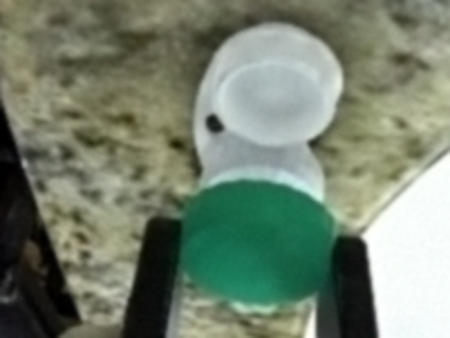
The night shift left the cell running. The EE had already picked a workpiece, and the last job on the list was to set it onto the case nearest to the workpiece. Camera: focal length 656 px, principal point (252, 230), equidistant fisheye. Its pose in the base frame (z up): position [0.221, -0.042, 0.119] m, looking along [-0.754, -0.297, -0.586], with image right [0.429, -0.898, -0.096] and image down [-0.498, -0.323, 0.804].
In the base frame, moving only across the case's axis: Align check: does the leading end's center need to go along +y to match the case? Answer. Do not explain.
yes
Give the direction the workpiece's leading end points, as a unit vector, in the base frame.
[0.00, -0.02, -1.00]
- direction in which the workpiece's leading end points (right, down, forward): [0.11, -0.80, 0.59]
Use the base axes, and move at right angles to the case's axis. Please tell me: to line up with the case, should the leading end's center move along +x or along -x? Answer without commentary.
+x
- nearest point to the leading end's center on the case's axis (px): (262, 205)
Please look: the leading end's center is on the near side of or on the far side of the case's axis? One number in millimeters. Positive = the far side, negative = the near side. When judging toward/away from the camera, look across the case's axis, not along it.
8.3
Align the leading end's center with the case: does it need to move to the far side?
no
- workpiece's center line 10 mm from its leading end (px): (253, 273)
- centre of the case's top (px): (273, 104)
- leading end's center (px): (259, 231)
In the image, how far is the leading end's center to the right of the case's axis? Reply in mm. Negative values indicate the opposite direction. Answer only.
0.0
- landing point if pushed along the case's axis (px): (270, 131)
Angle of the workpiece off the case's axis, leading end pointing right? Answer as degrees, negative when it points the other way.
1
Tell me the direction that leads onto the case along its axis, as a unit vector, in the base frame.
[0.00, 0.00, -1.00]
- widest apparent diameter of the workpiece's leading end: 160 px
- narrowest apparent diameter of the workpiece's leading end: 96 px
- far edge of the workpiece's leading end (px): (254, 274)
